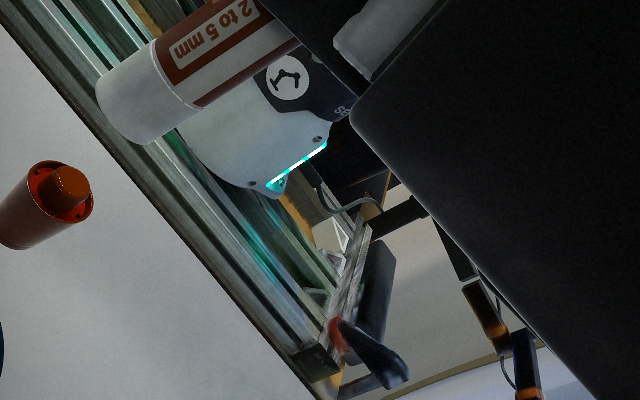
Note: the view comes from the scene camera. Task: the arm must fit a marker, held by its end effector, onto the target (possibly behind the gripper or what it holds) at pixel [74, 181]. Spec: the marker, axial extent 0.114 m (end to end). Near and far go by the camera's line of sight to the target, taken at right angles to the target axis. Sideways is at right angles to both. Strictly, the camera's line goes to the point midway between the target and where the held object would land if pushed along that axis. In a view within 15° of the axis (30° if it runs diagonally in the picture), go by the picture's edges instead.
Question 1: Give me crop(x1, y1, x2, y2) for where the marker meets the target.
crop(0, 0, 310, 310)
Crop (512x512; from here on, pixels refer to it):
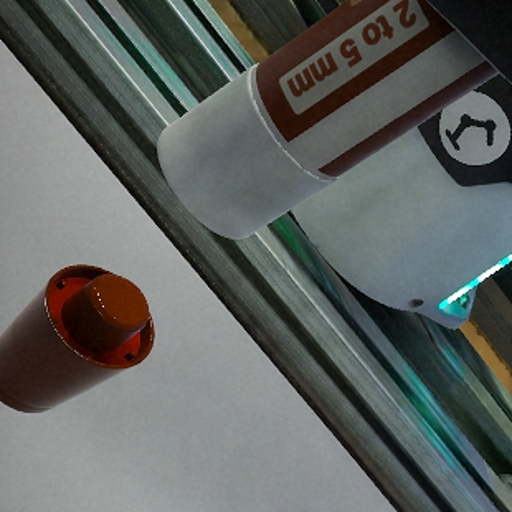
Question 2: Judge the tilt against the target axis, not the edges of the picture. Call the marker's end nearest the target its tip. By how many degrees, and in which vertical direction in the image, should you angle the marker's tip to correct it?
4° down
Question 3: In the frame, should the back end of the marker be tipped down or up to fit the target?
up
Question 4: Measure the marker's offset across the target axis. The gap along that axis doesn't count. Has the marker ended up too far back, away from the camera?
No
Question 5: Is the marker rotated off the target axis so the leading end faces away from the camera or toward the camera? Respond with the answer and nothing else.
toward
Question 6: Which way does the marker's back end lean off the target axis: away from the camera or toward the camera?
away
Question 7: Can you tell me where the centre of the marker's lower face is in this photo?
(208, 183)
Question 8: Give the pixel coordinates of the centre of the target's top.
(123, 299)
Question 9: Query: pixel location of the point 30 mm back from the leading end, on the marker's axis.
(377, 68)
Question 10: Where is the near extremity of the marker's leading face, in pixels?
(180, 204)
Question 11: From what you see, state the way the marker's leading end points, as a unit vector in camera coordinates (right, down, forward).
[-0.84, 0.45, 0.30]
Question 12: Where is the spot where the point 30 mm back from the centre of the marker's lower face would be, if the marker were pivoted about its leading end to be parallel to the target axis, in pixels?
(360, 59)
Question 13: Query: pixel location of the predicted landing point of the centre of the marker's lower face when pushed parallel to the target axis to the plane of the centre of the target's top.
(86, 282)
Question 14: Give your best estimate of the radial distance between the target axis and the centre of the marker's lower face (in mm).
6 mm
